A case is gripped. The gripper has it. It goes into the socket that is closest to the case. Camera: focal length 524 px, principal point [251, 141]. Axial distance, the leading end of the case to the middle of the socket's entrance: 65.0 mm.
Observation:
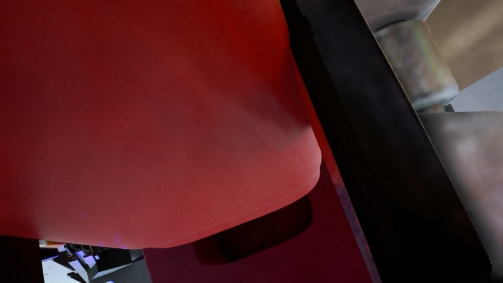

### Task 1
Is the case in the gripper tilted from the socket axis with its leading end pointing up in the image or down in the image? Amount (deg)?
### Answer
Down, 2°
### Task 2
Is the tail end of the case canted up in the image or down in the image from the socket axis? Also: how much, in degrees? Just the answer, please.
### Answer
Up, 2°
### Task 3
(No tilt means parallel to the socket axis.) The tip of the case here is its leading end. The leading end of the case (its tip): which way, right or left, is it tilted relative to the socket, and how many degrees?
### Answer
Left, 7°
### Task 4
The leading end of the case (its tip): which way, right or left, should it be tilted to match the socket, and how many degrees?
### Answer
Right, 7°
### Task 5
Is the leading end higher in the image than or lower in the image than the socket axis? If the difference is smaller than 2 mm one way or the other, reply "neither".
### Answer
Higher
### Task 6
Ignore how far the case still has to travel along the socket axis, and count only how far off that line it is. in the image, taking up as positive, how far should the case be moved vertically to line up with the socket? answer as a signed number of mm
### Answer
-4.9 mm
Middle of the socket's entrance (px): [248, 220]
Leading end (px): [221, 181]
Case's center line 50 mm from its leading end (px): [128, 112]
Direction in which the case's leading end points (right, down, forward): [0.16, 0.23, 0.96]
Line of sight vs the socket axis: 17°
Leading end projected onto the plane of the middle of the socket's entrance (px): [288, 204]
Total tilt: 8°
